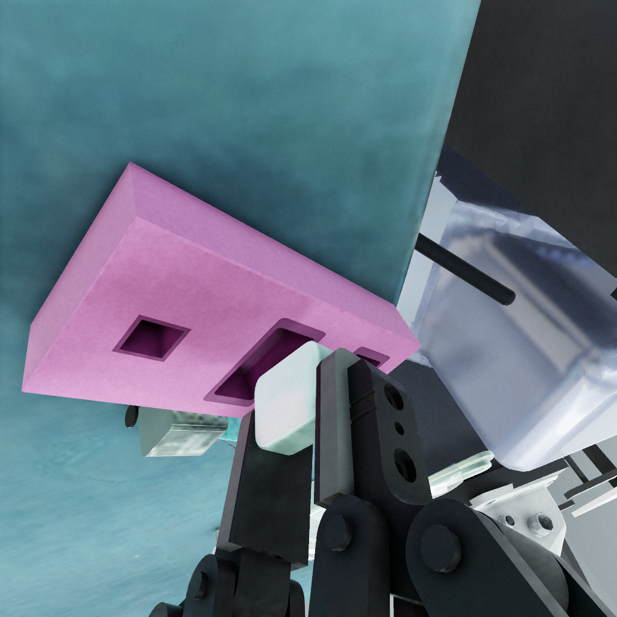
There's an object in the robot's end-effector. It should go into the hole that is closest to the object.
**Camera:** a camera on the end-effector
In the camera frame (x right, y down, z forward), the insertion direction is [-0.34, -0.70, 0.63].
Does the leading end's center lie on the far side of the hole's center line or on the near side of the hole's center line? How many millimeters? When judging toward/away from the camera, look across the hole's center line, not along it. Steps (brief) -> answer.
Leading end at (295, 366), hole at (263, 367)
Gap along the axis ≈ 7.7 mm
Pushed straight in, it lands at (286, 345)
Its miss has a component of 11.9 px to the near side
Scale that way ≈ 1.88 px/mm
Offset = 11.9 / 1.88 = 6.3 mm
Final answer: Near side, 6.3 mm
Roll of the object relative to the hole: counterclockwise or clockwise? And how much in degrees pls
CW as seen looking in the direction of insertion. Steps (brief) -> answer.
Across its leading end, its midline runs from (281, 360) to (307, 371)
Matched to the hole, that would run from (282, 360) to (307, 371)
So it's rolled about 2° counterclockwise
Final answer: Counterclockwise, 2°
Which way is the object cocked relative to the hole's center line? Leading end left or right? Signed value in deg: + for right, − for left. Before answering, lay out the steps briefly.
Leading end at (295, 366)
20 mm back along its center line: (299, 432)
If it were straight, that would be at (320, 428)
The difference has a component of 20.4 px left
At about 3.98 px/mm, that's 20.4 / 3.98 = 5.1 mm
Its rear end leans asin(5.1 / 20) = 15° that way, so its leading end points right
Final answer: 15
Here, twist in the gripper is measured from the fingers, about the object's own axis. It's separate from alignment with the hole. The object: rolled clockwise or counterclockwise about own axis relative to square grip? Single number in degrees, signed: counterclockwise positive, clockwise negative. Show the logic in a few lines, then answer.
Across its leading end, its midline runs from (281, 360) to (307, 371)
Square in the fingers, that would run from (281, 360) to (307, 371)
So it's rolled about 0°
Final answer: 0
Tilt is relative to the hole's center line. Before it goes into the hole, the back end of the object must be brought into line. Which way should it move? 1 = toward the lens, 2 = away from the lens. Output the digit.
2
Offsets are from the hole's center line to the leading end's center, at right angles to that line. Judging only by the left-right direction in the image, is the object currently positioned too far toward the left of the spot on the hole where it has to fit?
No
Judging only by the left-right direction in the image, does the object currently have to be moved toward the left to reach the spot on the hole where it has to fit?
Yes
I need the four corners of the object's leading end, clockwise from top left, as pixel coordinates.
(254, 381), (313, 337), (338, 350), (279, 390)
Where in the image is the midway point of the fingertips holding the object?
(314, 417)
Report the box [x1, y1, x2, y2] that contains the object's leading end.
[254, 337, 338, 390]
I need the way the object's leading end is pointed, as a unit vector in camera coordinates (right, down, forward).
[-0.08, -0.74, 0.67]
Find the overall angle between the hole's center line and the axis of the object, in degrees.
15°
